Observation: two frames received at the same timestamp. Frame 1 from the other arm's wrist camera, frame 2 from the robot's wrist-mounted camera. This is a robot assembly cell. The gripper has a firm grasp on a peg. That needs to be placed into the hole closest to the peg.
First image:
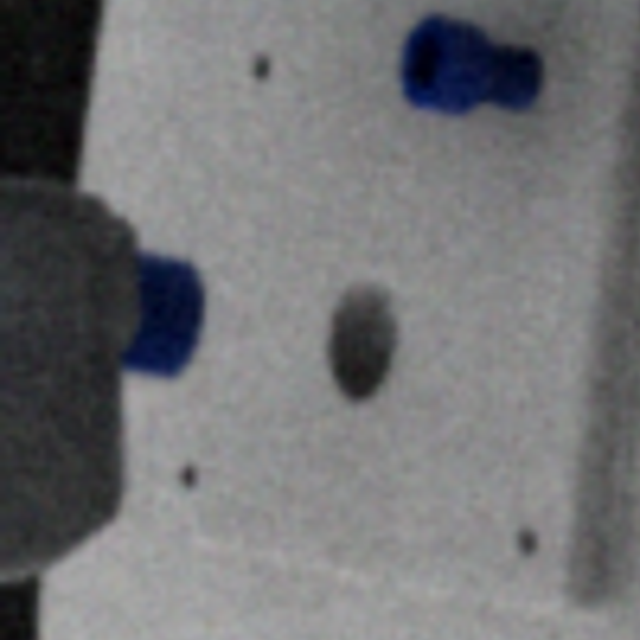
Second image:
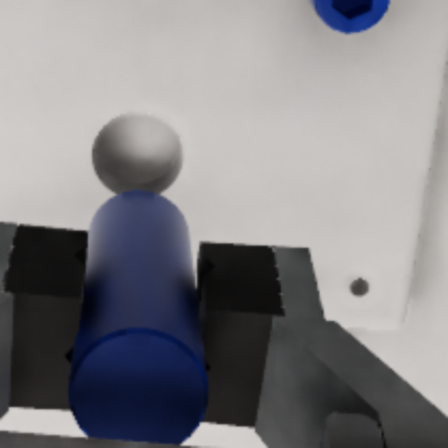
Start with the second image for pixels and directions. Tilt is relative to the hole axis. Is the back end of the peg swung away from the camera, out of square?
No
